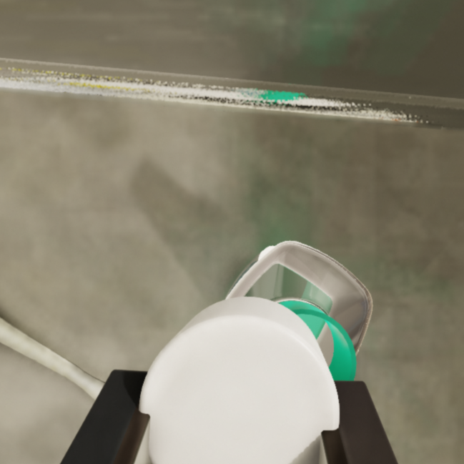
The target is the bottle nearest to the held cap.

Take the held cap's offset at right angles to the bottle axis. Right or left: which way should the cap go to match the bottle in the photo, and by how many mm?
Right, 10.3 mm
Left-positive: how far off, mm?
10.3 mm
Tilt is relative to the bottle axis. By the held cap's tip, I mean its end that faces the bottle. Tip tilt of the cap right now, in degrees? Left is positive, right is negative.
-4°
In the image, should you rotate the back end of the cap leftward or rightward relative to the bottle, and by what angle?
Rightward, 4°
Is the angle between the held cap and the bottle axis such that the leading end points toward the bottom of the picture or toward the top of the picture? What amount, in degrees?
1° up
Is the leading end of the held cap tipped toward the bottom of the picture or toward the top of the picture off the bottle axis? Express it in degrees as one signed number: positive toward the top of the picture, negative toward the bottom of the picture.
1
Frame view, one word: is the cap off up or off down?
up
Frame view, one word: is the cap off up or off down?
up
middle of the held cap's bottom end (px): (246, 373)
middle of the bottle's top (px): (301, 364)
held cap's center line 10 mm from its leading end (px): (242, 394)
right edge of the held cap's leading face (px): (324, 373)
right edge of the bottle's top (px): (357, 363)
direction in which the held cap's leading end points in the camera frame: [0.01, -0.03, 1.00]
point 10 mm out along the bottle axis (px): (310, 379)
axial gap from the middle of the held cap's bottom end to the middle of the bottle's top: 13.6 mm
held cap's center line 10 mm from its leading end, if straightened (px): (248, 392)
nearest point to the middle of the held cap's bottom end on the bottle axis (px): (314, 385)
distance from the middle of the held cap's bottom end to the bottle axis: 10.5 mm
